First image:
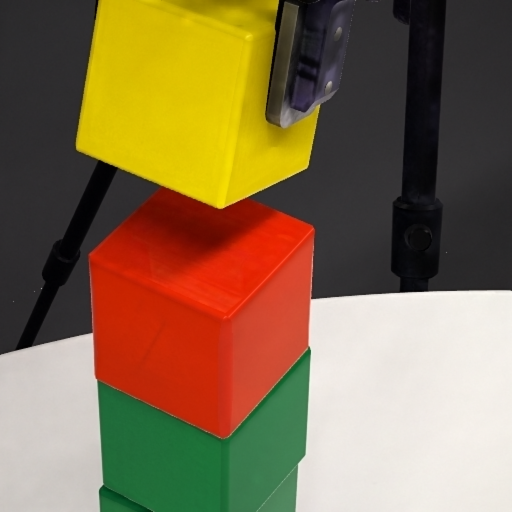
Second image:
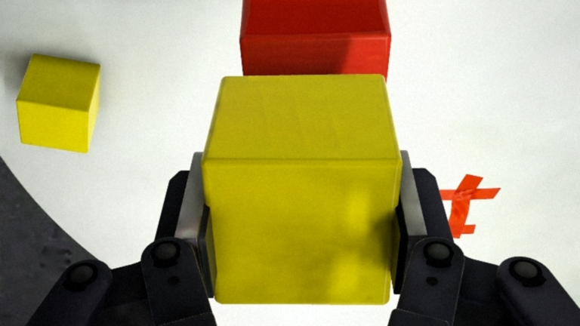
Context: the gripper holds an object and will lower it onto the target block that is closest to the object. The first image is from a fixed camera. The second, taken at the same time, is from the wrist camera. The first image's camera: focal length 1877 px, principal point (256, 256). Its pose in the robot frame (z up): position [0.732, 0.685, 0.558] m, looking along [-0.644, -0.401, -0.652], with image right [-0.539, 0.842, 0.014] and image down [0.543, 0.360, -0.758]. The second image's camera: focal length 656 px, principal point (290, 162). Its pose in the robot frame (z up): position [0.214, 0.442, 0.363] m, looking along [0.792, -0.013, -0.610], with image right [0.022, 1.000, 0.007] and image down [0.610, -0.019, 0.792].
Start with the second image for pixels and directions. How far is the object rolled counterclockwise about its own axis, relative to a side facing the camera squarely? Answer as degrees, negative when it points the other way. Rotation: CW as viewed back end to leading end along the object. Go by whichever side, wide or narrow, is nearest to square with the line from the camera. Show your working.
Across its leading end, its midline runs from (225, 143) to (380, 141)
Square to the camera, that would run from (225, 143) to (380, 141)
So it's rolled about 0°
Answer: 0
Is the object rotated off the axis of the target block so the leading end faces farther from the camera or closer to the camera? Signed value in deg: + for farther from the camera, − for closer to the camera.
19
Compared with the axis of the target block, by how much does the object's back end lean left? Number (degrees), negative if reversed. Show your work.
Leading end at (302, 142)
50 mm back along its center line: (304, 242)
If it were straight, that would be at (306, 281)
The difference has a component of 0.3 px left
At about 3.69 px/mm, that's 0.3 / 3.69 = 0.1 mm
Its back end leans asin(0.1 / 50) = 0° that way
Answer: 0
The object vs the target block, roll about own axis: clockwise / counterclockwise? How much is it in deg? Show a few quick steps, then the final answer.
Across its leading end, its midline runs from (225, 143) to (380, 141)
Matched to the target block, that would run from (225, 144) to (380, 141)
So it's rolled about 0°
Answer: 0°
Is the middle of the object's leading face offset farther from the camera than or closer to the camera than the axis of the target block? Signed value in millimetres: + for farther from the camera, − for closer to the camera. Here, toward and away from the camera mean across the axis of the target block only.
-2.5
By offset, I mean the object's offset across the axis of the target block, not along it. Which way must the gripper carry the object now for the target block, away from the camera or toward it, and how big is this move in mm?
Away from the camera, 2.5 mm.
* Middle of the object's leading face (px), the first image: (192, 160)
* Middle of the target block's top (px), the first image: (202, 238)
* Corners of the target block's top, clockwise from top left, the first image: (84, 253), (179, 167), (317, 224), (228, 317)
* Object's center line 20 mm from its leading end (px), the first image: (204, 95)
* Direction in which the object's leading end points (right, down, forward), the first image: [-0.18, 0.90, 0.40]
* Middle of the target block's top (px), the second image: (314, 90)
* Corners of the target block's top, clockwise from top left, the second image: (238, 39), (392, 35), (380, 133), (249, 136)
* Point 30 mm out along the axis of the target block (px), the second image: (317, 157)
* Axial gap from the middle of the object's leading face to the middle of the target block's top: 25.7 mm
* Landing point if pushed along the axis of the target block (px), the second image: (301, 85)
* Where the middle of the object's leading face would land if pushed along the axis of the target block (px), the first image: (193, 228)
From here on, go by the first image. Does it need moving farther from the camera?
No.
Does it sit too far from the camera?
Yes.
